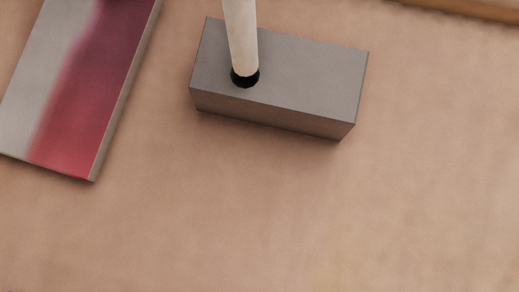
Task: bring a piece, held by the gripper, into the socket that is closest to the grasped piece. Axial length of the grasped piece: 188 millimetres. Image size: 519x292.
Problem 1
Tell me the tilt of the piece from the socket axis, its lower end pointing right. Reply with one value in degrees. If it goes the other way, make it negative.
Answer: 3
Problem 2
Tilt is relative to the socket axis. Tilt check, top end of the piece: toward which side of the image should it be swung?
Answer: Right
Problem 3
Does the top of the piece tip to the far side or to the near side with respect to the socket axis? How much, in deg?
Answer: Far side, 18°
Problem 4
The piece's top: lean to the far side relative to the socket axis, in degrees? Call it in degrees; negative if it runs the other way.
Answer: 18
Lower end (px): (245, 66)
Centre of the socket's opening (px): (244, 74)
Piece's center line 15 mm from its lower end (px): (242, 36)
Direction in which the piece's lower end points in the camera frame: [0.04, 0.47, 0.88]
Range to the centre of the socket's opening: 18.5 cm
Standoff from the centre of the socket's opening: 6.9 mm
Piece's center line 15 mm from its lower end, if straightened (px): (245, 50)
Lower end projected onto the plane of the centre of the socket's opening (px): (245, 72)
